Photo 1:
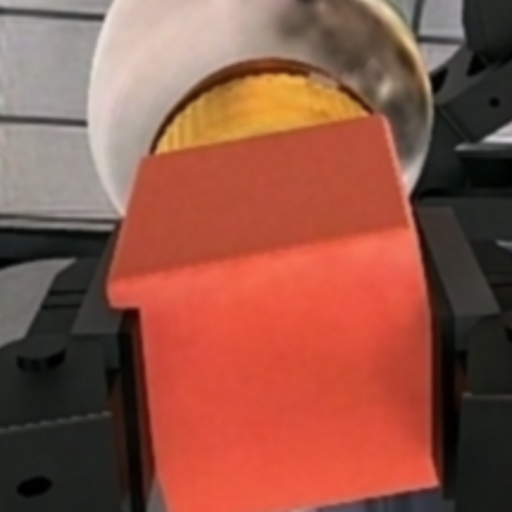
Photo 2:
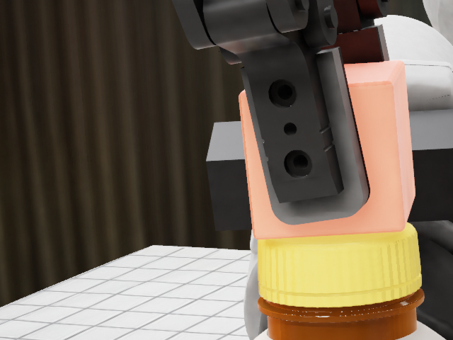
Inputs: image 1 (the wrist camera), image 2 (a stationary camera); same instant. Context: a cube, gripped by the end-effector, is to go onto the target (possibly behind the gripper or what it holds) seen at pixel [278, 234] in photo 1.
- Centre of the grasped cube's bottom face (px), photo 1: [284, 242]
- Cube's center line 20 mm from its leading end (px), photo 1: [286, 318]
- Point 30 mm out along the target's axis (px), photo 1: [294, 355]
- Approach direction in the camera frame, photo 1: [-0.10, -0.34, 0.93]
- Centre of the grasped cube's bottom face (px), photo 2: [337, 218]
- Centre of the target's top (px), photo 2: [336, 228]
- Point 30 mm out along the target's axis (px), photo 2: [329, 105]
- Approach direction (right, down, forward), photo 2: [0.07, 0.99, 0.15]
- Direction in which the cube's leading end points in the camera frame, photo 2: [0.11, 0.98, 0.19]
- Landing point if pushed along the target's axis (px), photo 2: [337, 228]
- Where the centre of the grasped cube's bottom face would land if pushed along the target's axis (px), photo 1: [283, 234]
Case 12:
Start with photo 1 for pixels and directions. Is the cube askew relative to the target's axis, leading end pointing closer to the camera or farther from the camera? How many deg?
1 degree farther
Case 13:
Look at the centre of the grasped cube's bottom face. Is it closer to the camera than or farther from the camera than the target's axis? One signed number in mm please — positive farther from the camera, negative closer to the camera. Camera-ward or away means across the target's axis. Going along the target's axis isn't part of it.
0
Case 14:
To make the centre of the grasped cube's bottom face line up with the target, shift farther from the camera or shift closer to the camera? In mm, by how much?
0 mm
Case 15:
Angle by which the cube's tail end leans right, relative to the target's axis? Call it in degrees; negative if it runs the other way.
-3
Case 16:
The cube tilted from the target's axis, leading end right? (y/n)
Yes
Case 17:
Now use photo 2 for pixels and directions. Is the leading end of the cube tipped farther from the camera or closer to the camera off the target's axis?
Farther
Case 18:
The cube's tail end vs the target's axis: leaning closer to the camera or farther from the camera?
Closer
